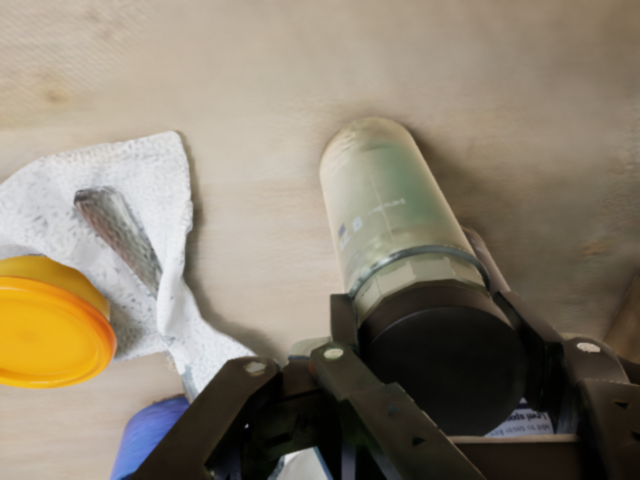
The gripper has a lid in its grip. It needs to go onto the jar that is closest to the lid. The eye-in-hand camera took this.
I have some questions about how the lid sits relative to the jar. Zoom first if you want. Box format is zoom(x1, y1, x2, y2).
zoom(290, 210, 530, 450)
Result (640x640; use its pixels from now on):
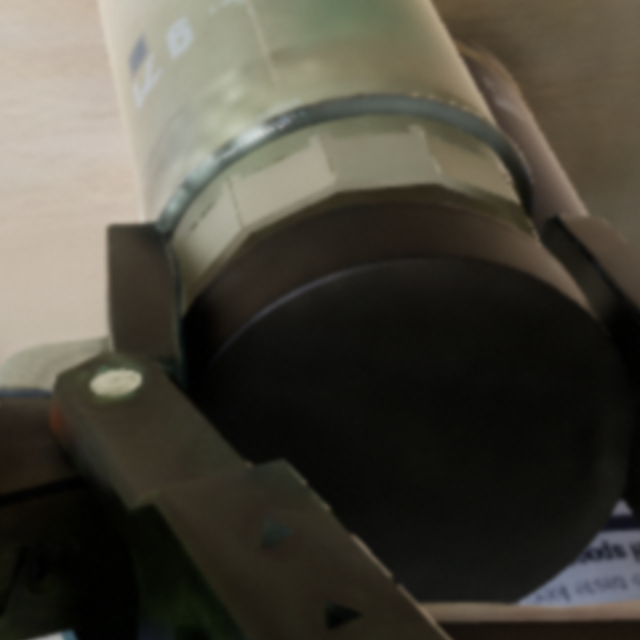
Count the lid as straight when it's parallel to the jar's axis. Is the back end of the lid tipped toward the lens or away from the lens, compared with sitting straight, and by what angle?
Toward the lens, 18°
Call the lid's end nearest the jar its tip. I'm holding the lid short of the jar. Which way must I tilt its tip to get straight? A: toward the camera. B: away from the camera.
A
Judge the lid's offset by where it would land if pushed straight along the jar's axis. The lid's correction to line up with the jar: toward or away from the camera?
Toward
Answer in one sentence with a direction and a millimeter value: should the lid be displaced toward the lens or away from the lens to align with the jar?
It should be displaced 2.2 mm toward the lens.
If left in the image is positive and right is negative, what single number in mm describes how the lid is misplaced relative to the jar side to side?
+1.9 mm
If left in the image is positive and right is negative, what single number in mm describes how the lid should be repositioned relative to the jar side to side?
-1.9 mm
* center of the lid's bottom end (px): (377, 393)
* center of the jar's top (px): (364, 307)
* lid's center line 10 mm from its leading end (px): (399, 450)
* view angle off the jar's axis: 53 degrees
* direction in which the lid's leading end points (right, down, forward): [-0.02, -0.39, 0.92]
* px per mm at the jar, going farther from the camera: 5.2
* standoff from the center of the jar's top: 10.3 mm
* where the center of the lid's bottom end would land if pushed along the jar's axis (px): (353, 323)
